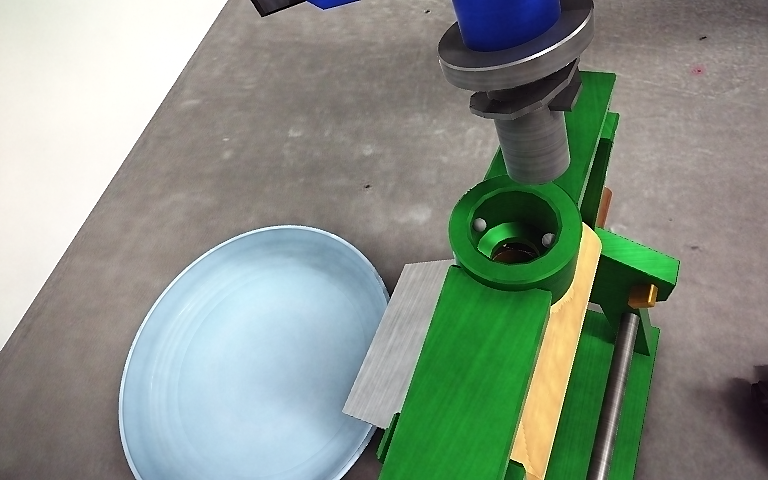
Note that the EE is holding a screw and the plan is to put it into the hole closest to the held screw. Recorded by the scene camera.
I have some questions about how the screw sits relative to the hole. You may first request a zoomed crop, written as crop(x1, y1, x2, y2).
crop(400, 0, 750, 350)
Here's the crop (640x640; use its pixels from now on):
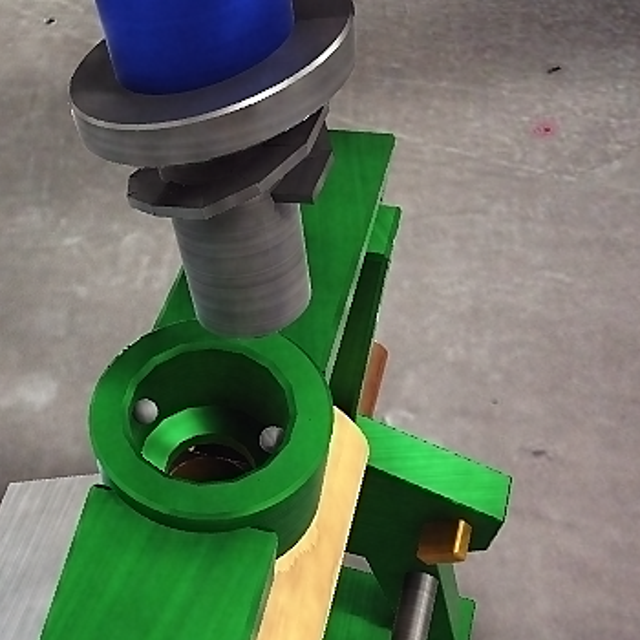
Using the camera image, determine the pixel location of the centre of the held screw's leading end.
(254, 310)
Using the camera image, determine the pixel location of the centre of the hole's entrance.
(206, 410)
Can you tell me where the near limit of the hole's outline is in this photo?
(207, 481)
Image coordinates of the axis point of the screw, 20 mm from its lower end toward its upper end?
(222, 151)
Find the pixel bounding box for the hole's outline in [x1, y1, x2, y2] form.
[126, 344, 292, 480]
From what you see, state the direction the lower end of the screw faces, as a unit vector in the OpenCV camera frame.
[0.37, 0.65, 0.67]
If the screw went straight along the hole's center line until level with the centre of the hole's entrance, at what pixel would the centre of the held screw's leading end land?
(252, 394)
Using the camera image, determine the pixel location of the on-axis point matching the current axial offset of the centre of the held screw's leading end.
(201, 329)
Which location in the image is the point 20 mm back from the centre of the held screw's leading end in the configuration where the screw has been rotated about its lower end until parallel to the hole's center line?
(256, 172)
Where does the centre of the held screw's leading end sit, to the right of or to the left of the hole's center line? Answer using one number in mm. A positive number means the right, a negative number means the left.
+5.5
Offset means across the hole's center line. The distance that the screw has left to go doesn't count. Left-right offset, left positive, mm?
-5.5 mm
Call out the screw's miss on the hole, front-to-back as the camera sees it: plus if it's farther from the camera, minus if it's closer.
+2.1 mm
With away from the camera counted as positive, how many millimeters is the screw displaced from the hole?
2.1 mm
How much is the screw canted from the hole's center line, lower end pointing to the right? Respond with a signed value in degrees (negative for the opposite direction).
+8
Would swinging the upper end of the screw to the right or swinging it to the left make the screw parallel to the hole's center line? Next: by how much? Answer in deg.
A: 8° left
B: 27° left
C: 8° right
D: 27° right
C
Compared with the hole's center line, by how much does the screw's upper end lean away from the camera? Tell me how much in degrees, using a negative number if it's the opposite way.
+11
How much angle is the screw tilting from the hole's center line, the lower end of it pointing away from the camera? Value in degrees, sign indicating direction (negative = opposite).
-11
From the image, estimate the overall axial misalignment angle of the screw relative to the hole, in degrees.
14
